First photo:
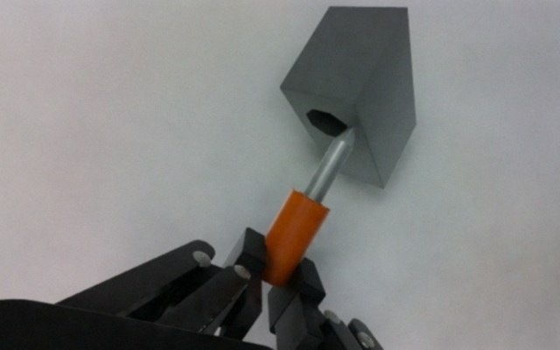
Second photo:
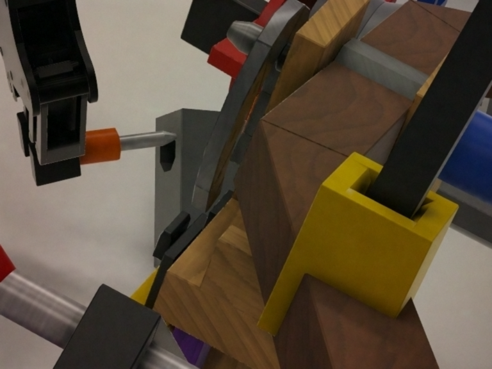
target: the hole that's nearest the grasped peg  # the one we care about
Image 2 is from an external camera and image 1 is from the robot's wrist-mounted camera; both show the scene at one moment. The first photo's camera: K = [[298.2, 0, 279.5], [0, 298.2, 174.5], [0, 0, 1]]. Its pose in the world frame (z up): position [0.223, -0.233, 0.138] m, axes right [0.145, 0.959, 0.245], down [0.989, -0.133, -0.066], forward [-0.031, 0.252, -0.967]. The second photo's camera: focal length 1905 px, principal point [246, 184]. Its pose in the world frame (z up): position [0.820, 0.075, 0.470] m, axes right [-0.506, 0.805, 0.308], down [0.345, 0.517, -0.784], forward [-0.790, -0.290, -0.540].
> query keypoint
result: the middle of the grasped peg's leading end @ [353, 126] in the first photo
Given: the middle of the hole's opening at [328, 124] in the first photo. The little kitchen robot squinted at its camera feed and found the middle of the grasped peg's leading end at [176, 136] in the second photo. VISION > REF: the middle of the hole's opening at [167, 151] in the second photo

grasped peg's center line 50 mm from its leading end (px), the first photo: [273, 264]
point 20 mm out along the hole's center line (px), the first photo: [300, 173]
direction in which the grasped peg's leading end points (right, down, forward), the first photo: [0.50, -0.87, -0.03]
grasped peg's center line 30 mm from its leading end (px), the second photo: [106, 145]
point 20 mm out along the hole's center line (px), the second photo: [122, 148]
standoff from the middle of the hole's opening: 0.9 mm
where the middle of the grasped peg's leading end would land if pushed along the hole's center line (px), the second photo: [178, 136]
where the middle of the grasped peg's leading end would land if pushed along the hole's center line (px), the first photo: [354, 124]

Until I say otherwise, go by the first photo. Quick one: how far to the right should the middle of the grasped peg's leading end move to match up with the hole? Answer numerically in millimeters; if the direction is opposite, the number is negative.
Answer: -7.5

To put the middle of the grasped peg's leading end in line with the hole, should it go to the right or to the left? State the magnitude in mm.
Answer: left, 7.5 mm

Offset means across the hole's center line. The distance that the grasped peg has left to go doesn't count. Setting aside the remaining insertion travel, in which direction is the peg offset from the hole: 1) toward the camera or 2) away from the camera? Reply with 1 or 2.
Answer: 1

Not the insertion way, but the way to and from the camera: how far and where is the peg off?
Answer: 9.7 mm too close to the camera

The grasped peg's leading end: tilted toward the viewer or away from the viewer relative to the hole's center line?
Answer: toward

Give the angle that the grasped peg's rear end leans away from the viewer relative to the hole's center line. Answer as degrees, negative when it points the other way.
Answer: 12
